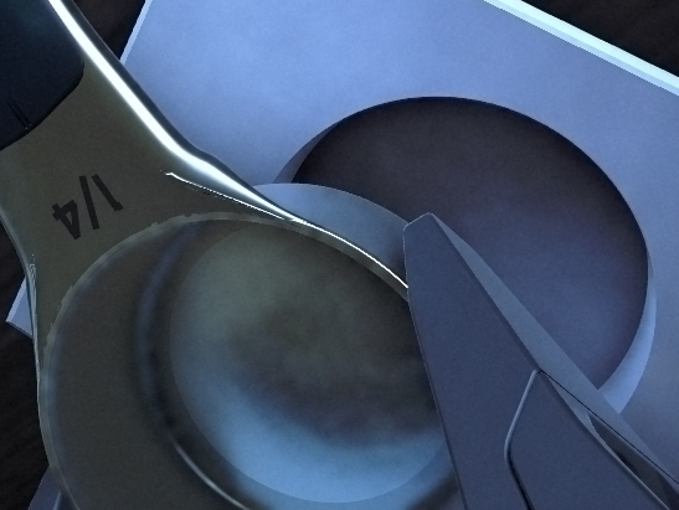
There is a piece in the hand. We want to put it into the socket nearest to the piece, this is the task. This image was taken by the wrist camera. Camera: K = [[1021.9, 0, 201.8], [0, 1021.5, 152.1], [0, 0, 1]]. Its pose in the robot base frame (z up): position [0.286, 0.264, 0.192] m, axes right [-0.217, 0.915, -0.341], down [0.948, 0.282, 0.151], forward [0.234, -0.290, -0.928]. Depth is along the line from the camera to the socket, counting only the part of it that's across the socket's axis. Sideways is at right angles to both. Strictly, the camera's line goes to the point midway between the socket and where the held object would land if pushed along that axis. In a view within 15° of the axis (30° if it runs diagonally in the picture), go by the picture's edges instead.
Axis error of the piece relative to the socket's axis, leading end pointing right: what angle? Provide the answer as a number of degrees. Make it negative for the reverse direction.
1

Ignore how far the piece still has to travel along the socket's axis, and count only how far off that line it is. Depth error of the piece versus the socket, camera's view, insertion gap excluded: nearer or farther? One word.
farther

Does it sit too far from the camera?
Yes.

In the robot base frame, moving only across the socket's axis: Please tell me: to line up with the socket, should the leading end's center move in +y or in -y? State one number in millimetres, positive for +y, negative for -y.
14.6

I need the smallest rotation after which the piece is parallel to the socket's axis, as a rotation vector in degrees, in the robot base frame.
[-2, -4, 0]

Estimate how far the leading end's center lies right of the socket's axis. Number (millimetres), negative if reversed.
-10.9

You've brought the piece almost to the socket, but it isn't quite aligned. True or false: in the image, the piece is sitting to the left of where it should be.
True

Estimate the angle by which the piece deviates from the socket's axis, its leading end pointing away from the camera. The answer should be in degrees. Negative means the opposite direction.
-4

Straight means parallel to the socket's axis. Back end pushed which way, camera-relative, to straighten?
Toward the camera.

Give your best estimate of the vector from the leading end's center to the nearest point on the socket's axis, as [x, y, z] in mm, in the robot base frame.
[-13.7, 14.6, 0.0]

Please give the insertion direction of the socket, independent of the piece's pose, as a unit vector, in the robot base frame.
[0.00, 0.00, -1.00]

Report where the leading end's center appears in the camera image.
[307, 362]

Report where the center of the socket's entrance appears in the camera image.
[436, 296]

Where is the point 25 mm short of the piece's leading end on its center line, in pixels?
[247, 441]

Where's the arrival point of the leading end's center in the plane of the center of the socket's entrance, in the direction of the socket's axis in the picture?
[317, 348]

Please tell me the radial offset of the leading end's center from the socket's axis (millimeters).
20.0 mm
